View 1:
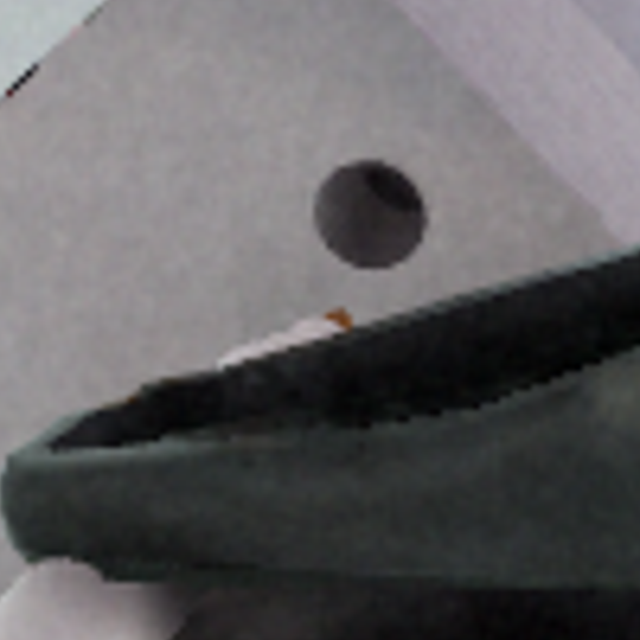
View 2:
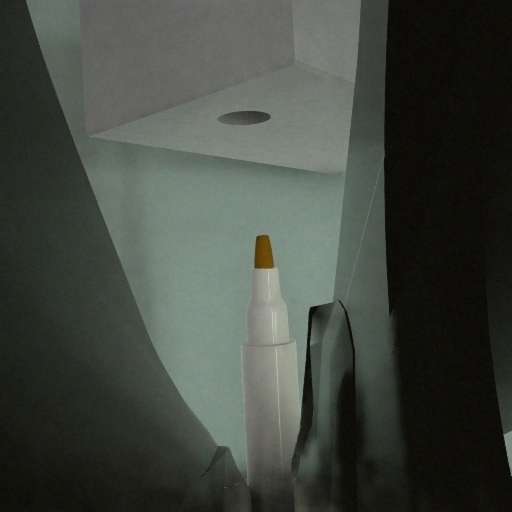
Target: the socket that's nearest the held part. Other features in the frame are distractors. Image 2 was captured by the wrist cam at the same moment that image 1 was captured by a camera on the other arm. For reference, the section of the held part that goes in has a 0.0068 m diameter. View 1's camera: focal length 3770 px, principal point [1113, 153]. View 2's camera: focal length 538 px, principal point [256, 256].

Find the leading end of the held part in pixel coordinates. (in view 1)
[340, 321]

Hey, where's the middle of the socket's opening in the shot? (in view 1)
[370, 215]

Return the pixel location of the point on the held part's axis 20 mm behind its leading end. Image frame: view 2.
[268, 358]

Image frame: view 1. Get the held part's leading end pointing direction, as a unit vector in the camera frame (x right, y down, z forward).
[0.08, -0.28, 0.96]

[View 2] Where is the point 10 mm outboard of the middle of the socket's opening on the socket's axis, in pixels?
[247, 178]

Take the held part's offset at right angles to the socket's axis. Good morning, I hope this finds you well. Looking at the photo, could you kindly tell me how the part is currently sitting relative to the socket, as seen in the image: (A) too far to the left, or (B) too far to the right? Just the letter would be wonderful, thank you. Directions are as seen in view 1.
B

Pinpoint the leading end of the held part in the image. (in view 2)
[262, 235]

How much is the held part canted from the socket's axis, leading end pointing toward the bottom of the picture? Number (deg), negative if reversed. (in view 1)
0

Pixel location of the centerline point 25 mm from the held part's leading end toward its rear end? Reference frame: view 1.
[238, 441]

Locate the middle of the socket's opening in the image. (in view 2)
[244, 118]

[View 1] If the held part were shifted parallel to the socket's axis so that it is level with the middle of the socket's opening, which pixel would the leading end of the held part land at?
[405, 239]

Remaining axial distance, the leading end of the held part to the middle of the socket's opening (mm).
19.8 mm

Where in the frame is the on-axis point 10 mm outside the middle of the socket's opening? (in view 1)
[337, 254]

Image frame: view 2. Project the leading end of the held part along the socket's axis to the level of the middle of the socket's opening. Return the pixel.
[255, 113]

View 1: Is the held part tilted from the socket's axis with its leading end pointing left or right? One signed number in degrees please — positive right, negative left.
+1

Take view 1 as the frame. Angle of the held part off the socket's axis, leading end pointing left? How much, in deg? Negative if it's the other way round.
-1
